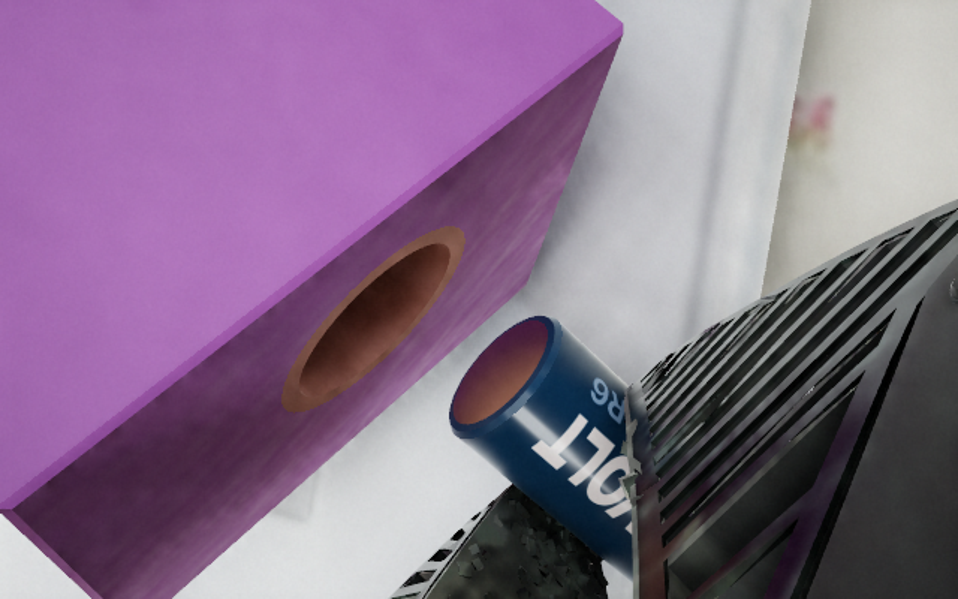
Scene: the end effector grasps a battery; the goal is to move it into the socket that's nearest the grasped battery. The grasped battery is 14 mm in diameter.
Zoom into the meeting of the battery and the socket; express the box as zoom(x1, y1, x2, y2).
zoom(120, 0, 710, 590)
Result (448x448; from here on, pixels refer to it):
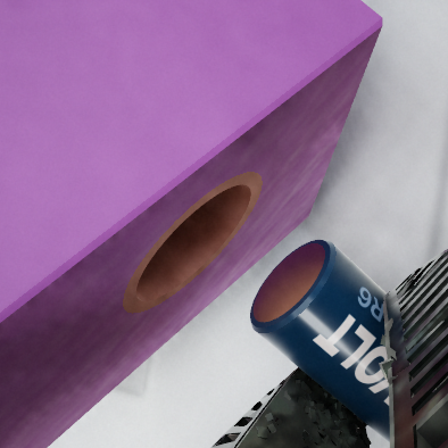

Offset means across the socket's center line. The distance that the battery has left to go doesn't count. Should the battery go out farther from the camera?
No

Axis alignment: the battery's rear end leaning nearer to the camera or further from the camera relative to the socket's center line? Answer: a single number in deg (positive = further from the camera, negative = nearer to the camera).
33

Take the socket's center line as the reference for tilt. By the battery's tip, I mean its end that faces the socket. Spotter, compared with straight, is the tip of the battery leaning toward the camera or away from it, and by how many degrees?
Toward the camera, 33°
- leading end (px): [287, 281]
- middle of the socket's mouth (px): [195, 244]
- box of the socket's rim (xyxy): [136, 185, 250, 301]
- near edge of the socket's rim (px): [176, 228]
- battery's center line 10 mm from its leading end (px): [343, 330]
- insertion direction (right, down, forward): [-0.71, -0.66, 0.23]
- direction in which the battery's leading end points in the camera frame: [-0.70, -0.63, -0.34]
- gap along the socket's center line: 10.6 mm
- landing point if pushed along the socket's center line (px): [225, 222]
